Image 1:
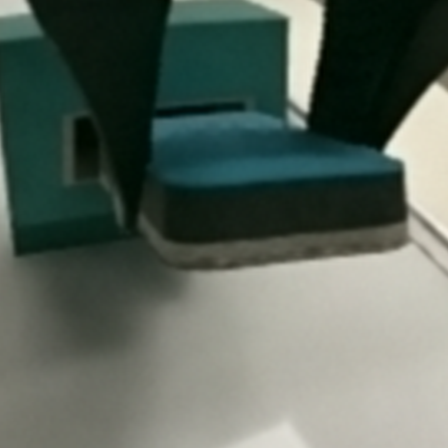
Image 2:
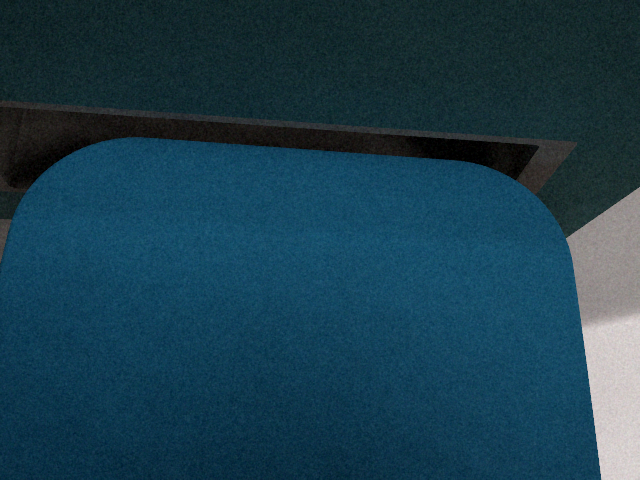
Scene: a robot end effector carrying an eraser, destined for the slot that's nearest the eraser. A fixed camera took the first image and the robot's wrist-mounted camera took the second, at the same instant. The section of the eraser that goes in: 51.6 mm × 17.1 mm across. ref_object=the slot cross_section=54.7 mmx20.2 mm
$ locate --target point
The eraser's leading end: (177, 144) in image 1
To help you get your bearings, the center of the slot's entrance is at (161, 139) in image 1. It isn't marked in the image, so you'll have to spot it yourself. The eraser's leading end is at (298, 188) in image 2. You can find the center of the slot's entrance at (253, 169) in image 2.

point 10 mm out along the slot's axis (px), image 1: (169, 148)
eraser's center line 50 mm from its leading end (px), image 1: (221, 169)
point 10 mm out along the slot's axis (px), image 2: (246, 265)
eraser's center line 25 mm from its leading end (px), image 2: (285, 434)
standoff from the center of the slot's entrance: 0.9 mm
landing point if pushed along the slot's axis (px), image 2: (298, 180)
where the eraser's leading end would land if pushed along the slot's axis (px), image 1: (177, 143)
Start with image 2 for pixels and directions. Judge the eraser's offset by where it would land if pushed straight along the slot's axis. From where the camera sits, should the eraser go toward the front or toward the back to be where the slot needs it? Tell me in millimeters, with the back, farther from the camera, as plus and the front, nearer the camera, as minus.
-2.0 mm
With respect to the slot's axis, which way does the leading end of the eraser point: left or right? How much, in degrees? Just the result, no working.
0 degrees
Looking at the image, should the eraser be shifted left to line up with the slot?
Yes
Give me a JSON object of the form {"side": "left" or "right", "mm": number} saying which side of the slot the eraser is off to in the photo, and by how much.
{"side": "right", "mm": 4.6}
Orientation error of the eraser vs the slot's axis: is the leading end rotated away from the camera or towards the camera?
away
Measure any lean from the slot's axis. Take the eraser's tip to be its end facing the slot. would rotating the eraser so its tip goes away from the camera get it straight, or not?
no
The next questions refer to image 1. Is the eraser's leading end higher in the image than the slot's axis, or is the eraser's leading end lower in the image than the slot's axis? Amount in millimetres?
lower, 2.0 mm
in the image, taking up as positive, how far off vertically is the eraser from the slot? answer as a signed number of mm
-2.0 mm
